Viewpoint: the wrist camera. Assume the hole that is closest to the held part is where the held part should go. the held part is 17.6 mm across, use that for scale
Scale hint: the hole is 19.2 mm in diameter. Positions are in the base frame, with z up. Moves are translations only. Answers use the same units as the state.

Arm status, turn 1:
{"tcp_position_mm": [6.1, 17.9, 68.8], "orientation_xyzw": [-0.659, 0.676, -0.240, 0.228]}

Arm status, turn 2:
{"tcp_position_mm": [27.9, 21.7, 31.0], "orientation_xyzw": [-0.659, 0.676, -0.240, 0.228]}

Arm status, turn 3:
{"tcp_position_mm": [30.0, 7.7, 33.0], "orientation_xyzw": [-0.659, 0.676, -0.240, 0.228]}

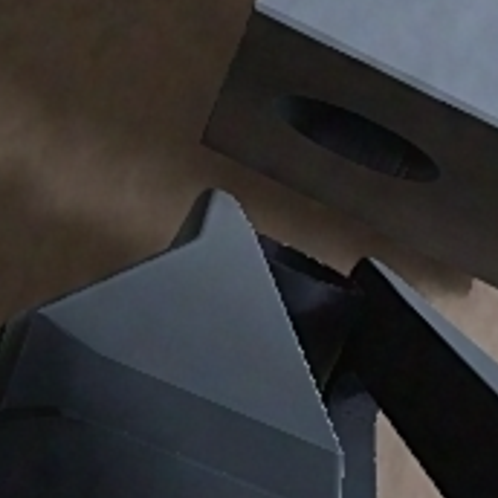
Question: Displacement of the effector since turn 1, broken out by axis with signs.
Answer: [23.9, -10.2, -35.8]
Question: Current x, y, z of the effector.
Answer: [30.0, 7.7, 33.0]
